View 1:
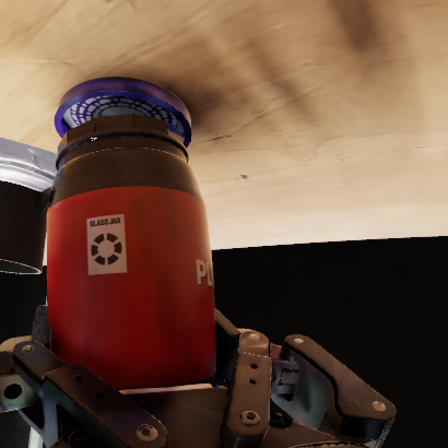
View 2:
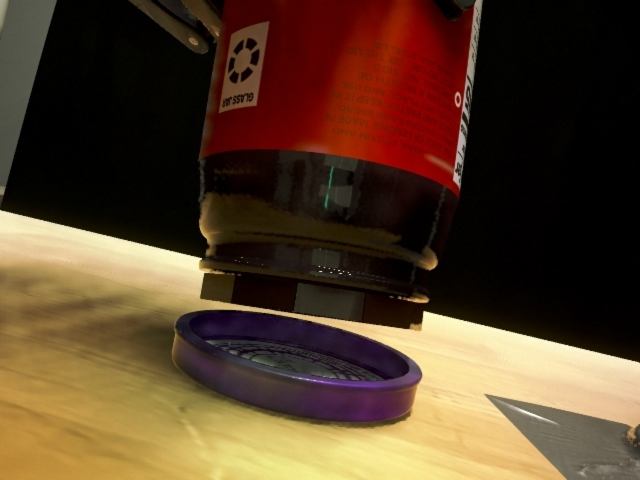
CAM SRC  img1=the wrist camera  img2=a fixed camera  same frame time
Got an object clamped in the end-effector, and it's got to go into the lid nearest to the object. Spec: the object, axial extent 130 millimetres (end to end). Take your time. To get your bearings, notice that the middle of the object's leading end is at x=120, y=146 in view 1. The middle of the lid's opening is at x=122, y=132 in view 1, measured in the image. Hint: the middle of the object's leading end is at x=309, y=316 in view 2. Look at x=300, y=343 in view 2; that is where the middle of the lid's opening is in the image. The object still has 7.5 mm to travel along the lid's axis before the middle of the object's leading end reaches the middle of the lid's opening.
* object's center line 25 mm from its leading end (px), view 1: x=124, y=194
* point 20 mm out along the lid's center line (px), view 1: x=119, y=168
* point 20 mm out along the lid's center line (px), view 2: x=316, y=270
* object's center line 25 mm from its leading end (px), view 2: x=322, y=226
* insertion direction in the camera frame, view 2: [-0.22, 0.98, 0.03]
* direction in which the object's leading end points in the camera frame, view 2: [-0.14, 0.98, -0.12]
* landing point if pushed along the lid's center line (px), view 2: x=303, y=343
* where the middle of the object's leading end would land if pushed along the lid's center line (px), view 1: x=121, y=133
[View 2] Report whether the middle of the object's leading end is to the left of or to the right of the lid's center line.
right
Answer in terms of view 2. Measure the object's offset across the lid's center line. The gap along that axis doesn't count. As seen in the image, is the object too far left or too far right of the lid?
Too far right
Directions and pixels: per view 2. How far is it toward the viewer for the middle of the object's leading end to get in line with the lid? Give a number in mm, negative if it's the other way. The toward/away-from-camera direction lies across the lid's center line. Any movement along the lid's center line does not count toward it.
0.1
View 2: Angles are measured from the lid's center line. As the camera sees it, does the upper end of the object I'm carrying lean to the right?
No
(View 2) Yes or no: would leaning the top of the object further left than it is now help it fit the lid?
no
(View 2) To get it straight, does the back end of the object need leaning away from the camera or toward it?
Toward the camera
